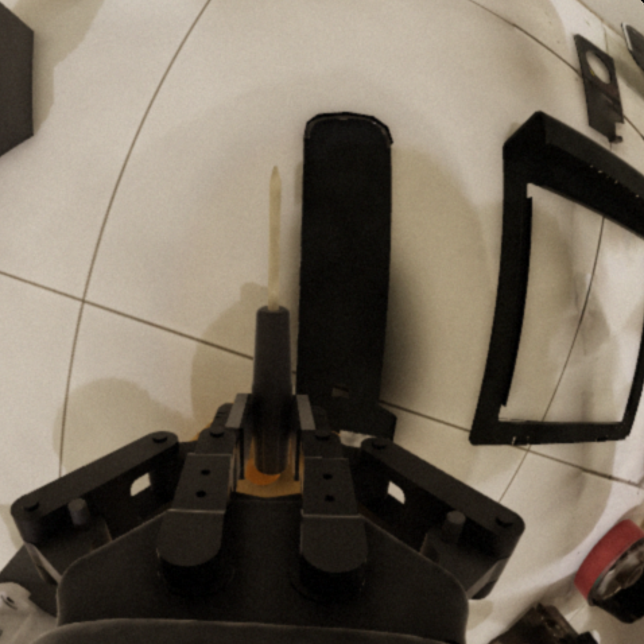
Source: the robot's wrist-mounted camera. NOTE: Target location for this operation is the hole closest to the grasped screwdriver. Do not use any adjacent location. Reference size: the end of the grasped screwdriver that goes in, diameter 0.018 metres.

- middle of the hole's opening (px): (262, 470)
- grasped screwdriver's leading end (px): (271, 466)
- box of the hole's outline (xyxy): [243, 456, 280, 484]
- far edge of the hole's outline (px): (262, 456)
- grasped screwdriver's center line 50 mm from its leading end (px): (272, 380)
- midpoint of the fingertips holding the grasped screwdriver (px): (271, 420)
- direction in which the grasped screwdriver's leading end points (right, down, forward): [-0.02, 0.89, 0.46]
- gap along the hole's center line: 0.003 m
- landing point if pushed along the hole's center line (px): (271, 469)
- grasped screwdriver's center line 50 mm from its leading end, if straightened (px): (274, 389)
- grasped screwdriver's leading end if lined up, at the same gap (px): (262, 466)

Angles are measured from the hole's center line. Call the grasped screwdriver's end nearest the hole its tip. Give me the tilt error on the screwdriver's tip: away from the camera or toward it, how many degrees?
Toward the camera, 7°

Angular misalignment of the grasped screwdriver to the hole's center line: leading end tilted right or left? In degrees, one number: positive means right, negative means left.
+1

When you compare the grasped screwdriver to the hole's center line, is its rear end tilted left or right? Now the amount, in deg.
left, 1 degree

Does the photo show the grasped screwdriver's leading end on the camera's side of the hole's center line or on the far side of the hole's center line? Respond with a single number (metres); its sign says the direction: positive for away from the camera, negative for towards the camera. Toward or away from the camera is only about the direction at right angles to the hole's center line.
0.000

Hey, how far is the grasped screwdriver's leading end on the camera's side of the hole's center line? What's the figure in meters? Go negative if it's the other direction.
0.000
